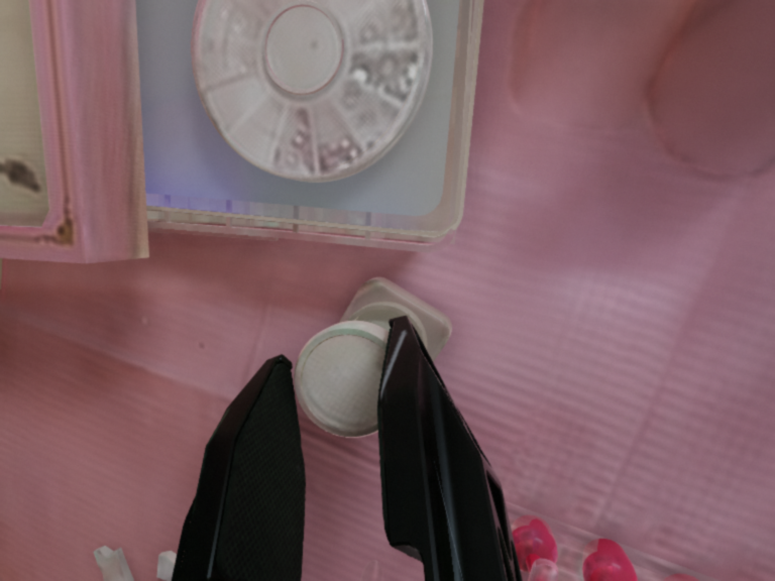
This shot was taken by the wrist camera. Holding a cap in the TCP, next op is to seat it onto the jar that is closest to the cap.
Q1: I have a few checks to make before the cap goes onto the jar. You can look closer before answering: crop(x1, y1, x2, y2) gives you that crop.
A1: crop(250, 280, 460, 490)
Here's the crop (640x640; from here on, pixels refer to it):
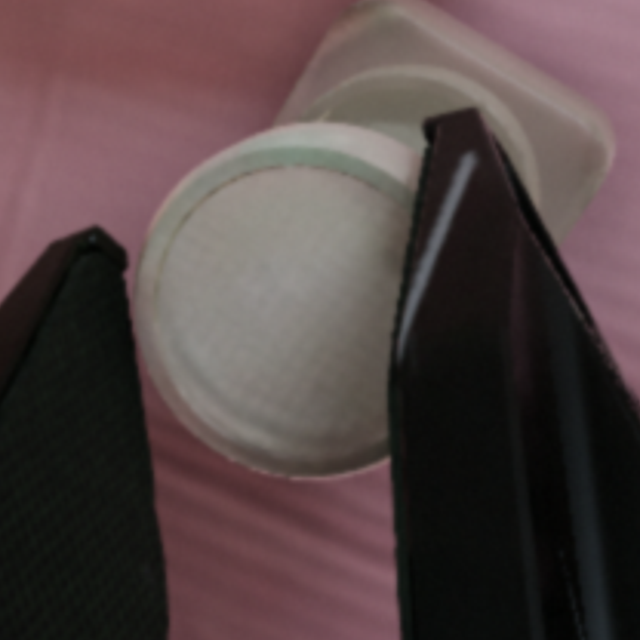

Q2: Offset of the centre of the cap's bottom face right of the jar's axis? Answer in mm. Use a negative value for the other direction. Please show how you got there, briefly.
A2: Leading end at (321, 289), jar at (396, 203)
Gap along the axis ≈ 9.6 mm
Pushed straight on, it lands at (351, 256)
Its miss has a component of 45.6 px left
Scale that way ≈ 10.2 px/mm
Offset = 45.6 / 10.2 = 4.5 mm
Final answer: -4.5

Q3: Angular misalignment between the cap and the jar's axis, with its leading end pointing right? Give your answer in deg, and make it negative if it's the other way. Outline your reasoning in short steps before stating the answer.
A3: Leading end at (321, 289)
10 mm back along its center line: (286, 328)
If it were straight, that would be at (283, 330)
The difference has a component of 2.8 px right
At about 11.71 px/mm, that's 2.8 / 11.71 = 0.2 mm
Its rear end leans asin(0.2 / 10) = 1° that way, so its leading end points left
Final answer: -1

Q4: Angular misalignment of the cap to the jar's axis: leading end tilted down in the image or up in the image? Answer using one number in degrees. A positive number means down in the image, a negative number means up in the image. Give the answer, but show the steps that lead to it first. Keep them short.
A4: Leading end at (321, 289)
10 mm back along its center line: (286, 328)
If it were straight, that would be at (283, 330)
The difference has a component of 2.1 px up in the image
At about 11.72 px/mm, that's 2.1 / 11.72 = 0.2 mm
Its rear end leans asin(0.2 / 10) = 1° that way, so its leading end points down in the image
Final answer: +1

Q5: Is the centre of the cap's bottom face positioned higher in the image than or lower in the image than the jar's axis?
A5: Lower
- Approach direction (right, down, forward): [0.23, -0.15, 0.96]
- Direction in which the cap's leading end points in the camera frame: [0.21, -0.13, 0.97]
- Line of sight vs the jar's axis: 21°
